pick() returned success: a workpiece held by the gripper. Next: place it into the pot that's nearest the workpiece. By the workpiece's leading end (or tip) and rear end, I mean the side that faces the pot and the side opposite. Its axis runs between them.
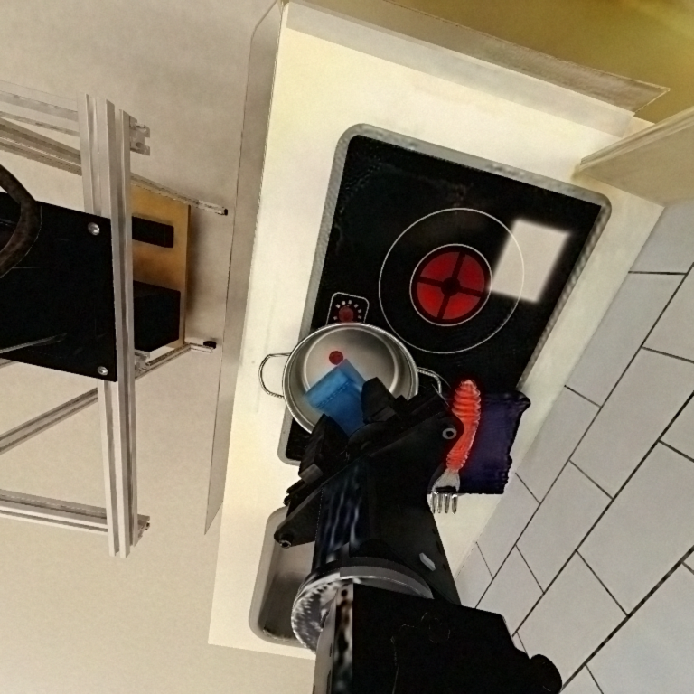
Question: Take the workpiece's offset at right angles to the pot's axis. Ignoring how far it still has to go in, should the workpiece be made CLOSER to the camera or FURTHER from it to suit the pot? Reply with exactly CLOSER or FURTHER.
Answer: CLOSER
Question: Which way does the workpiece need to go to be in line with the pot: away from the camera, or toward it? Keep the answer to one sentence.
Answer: It needs to go toward the camera.
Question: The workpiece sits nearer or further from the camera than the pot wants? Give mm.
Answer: Further, 6.1 mm.
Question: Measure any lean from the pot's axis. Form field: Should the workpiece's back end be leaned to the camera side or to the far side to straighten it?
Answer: The back end should be leaned 10.5° to the far side.
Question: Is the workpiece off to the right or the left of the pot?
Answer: It's off to the right.
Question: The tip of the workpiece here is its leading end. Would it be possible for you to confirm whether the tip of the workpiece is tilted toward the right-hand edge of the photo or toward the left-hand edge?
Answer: It is tilted toward the right-hand edge.
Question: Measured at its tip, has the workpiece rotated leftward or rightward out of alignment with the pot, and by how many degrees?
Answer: Rightward, 8.4°
